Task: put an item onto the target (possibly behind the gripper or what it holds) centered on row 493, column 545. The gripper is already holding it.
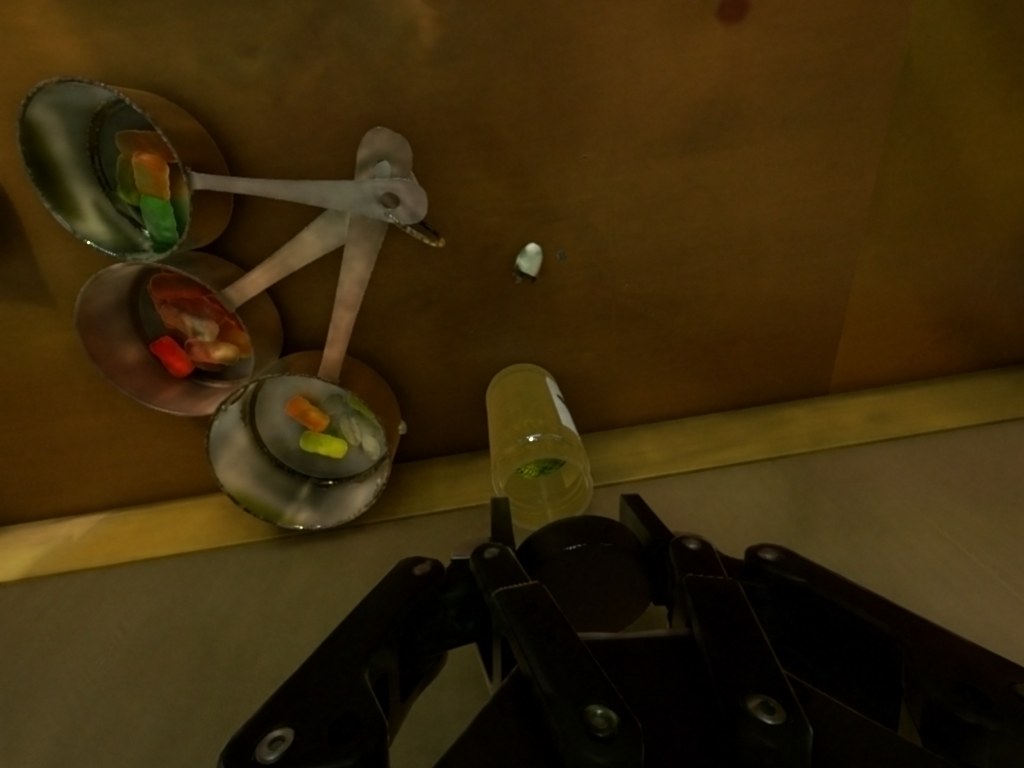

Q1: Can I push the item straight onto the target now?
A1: Not yet. Shift the item 4 mm left and 3 mm to the near side. Then push it straight on.

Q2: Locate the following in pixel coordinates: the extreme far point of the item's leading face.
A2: (587, 608)

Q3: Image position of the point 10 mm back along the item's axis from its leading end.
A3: (584, 592)

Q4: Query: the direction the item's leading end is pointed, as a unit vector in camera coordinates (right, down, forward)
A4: [-0.09, -0.43, 0.90]

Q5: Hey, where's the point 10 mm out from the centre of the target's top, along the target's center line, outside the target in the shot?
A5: (549, 511)

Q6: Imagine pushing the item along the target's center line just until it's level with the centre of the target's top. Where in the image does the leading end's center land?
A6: (557, 496)
